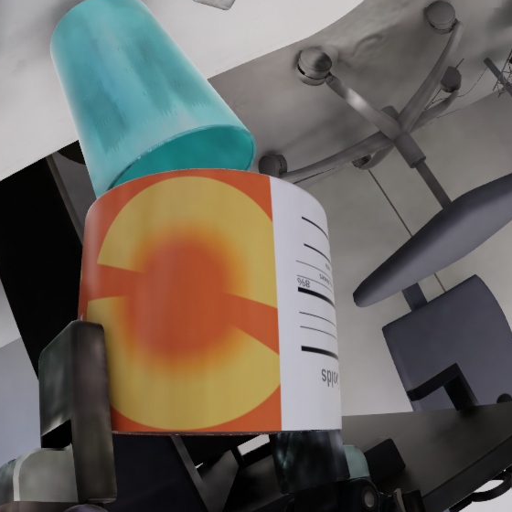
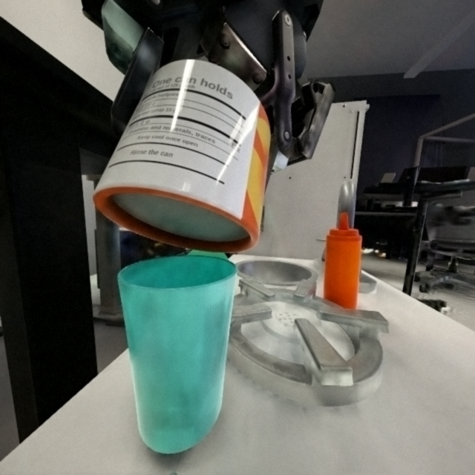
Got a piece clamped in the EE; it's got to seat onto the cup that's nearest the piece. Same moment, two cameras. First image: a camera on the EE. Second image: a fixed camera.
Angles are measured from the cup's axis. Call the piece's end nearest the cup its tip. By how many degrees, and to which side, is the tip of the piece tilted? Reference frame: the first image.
25° to the right
